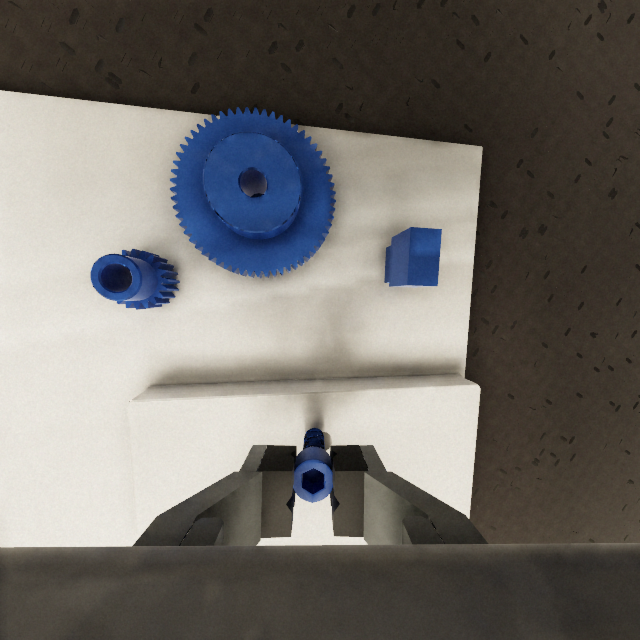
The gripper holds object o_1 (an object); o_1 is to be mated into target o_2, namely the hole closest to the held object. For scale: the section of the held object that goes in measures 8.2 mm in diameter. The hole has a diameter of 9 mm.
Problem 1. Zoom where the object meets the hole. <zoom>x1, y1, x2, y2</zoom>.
<zoom>250, 380, 380, 510</zoom>
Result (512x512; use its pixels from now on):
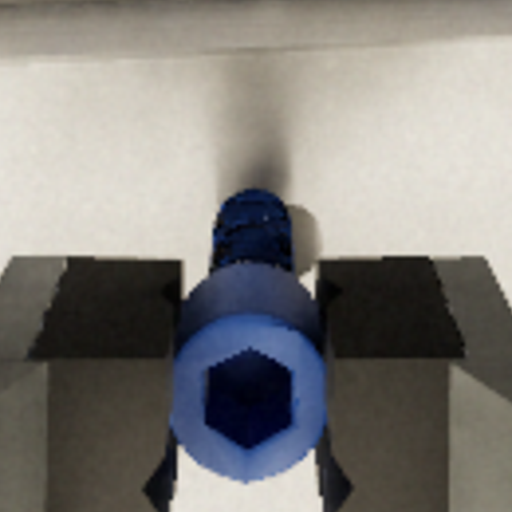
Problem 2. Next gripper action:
Tilt the object's rear end 6° to the right and 9° away from the viewer, pivoting on its leading end. Move the object 3 mm to the right and 4 mm away from the viewer. Then slide it straight in.
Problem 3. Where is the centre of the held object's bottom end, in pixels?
(252, 225)
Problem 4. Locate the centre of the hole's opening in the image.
(283, 244)
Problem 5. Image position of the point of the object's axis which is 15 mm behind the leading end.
(250, 302)
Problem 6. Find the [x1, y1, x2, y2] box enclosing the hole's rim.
[242, 205, 322, 283]
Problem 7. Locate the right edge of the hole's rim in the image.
(322, 232)
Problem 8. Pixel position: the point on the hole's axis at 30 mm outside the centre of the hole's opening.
(341, 480)
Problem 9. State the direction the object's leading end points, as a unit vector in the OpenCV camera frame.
[-0.01, 0.03, 1.00]
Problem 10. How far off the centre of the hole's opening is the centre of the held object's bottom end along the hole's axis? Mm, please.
2 mm
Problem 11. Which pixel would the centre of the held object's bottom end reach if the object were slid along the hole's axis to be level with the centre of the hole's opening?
(250, 214)
